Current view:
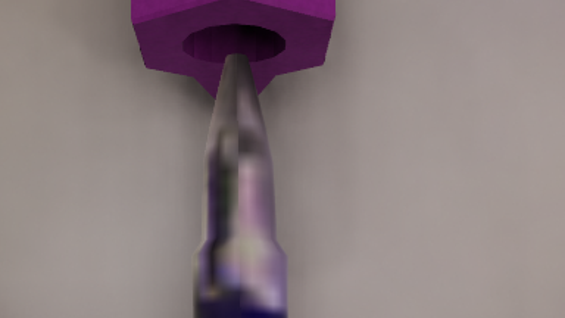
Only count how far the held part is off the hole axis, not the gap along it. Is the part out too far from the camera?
Yes
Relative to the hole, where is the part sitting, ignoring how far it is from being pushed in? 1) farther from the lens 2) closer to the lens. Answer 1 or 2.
1
